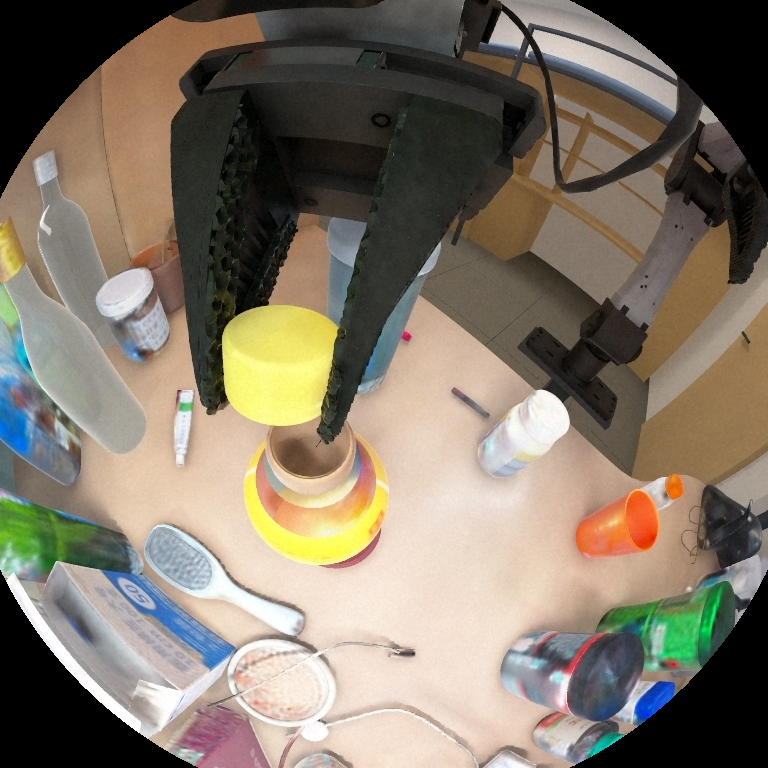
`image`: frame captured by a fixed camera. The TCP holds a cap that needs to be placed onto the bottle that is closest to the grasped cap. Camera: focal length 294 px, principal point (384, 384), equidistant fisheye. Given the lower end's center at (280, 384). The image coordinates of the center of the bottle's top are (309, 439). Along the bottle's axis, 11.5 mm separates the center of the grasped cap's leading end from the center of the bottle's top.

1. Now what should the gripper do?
Swing the cap's upper end 8.6° left and 13.5° to the near side, pivoting on its lower end. Shift the cap 5.7 mm right and 12.2 mm to the near side. Then push it straight on.

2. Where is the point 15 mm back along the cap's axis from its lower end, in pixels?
(283, 336)

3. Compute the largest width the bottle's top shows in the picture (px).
87 px

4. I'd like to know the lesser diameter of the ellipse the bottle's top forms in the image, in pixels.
78 px

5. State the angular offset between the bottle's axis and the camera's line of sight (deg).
24.6°

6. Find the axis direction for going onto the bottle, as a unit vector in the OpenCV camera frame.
[-0.18, 0.58, 0.80]

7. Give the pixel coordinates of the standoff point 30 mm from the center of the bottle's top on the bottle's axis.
(304, 375)

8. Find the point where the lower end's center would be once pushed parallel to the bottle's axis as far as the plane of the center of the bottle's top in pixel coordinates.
(285, 406)

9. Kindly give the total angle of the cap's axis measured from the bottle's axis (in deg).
16.0°
